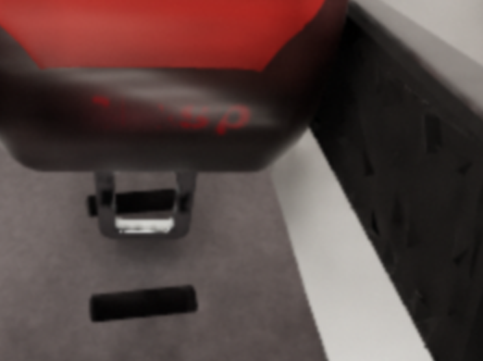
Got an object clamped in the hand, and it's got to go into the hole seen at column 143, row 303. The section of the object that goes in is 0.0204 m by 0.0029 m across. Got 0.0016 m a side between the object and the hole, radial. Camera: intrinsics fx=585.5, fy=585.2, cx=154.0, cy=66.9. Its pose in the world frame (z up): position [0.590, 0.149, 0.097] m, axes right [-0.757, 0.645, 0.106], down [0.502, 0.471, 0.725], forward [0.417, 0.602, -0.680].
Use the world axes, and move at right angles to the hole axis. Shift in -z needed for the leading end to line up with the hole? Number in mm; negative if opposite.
-14
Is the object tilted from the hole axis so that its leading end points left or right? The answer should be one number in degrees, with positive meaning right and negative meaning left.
0.5
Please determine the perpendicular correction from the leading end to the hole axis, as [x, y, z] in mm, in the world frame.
[1.0, -0.9, 14.5]
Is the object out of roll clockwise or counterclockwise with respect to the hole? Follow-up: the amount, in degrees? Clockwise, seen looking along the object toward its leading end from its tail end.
clockwise, 5.9°
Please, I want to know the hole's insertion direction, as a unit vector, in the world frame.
[0.67, 0.74, 0.00]
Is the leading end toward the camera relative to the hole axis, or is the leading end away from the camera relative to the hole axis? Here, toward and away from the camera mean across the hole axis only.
away
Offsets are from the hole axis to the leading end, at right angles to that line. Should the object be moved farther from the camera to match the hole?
No
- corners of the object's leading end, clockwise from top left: (105, 229), (183, 229), (183, 240), (104, 240)
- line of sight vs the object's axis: 27.0°
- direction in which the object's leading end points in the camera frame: [-0.03, 0.68, 0.73]
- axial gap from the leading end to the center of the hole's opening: 3 mm
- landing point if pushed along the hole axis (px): (143, 241)
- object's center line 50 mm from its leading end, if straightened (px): (150, 94)
